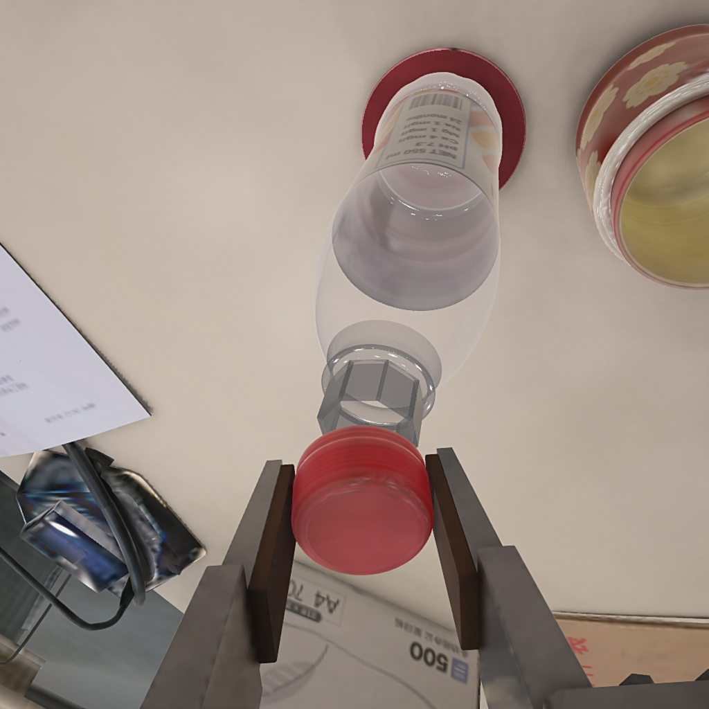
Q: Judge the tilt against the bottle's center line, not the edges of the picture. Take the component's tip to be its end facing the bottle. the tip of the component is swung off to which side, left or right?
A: left

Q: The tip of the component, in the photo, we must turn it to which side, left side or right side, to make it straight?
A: right

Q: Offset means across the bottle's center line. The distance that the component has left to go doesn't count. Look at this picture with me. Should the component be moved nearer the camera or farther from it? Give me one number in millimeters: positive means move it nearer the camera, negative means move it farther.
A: +3 mm

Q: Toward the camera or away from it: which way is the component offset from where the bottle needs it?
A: Away

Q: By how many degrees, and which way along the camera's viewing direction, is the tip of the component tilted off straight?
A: 13° away from the camera

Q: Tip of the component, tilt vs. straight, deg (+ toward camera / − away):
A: -13°

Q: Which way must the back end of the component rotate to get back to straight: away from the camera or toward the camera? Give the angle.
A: Away from the camera, 13°

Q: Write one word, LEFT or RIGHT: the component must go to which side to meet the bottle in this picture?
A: LEFT

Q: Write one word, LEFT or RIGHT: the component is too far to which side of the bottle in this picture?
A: RIGHT
